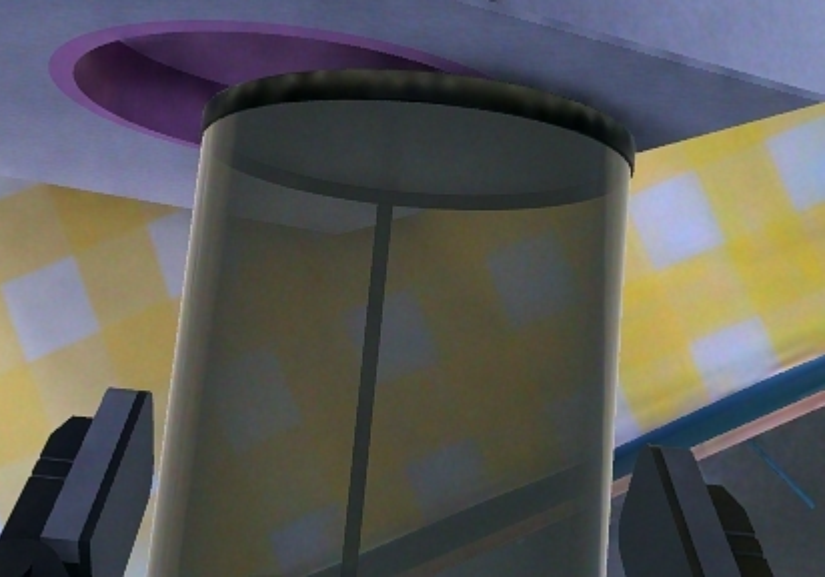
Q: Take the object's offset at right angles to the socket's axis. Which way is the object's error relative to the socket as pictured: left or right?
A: Right
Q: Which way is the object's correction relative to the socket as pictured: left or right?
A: Left
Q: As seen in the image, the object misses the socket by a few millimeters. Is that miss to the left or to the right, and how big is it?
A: To the right, 23.5 mm
